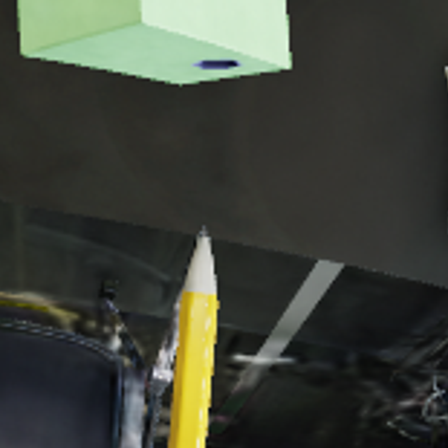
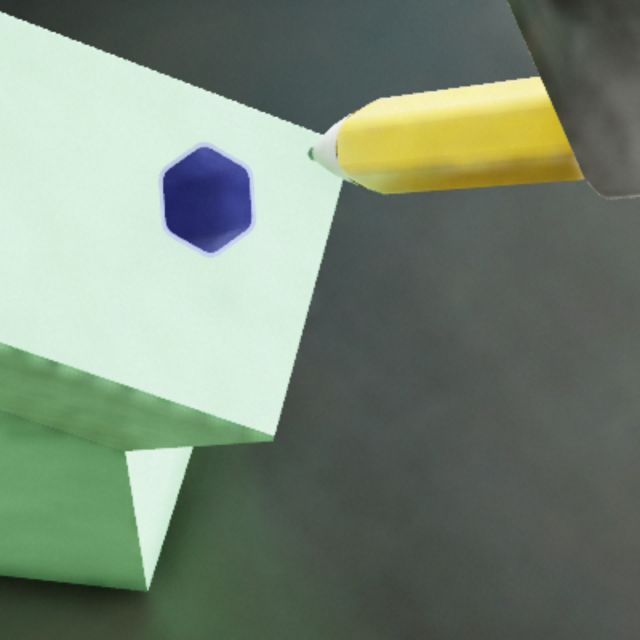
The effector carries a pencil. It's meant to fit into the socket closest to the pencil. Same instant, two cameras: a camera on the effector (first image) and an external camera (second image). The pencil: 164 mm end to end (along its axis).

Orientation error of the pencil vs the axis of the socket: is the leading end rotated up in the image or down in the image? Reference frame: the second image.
Up

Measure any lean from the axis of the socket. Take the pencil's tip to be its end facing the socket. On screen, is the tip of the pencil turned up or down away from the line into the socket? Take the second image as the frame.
up

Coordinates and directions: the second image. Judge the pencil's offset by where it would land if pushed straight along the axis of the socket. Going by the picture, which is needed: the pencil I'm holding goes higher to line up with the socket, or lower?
lower

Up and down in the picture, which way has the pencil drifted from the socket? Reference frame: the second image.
Up

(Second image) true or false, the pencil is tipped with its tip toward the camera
false

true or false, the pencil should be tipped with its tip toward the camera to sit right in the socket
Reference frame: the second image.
true

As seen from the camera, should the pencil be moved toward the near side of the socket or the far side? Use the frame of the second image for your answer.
far

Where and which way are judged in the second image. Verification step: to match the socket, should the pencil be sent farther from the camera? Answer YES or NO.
YES
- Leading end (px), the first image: (204, 224)
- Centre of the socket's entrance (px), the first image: (217, 64)
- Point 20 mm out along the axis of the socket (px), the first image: (222, 159)
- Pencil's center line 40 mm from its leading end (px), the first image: (188, 419)
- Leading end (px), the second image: (310, 154)
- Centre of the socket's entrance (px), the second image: (207, 199)
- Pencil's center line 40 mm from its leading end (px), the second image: (514, 133)
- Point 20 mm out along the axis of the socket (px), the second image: (301, 178)
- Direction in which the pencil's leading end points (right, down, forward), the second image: [-0.35, -0.06, 0.94]
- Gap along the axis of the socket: 33.5 mm
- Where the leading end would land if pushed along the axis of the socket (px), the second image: (151, 191)
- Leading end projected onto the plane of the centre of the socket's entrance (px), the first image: (197, 60)

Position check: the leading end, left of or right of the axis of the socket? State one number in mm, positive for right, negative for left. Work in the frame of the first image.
-4.1

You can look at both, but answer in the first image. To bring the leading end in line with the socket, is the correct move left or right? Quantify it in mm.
Right, 4.1 mm
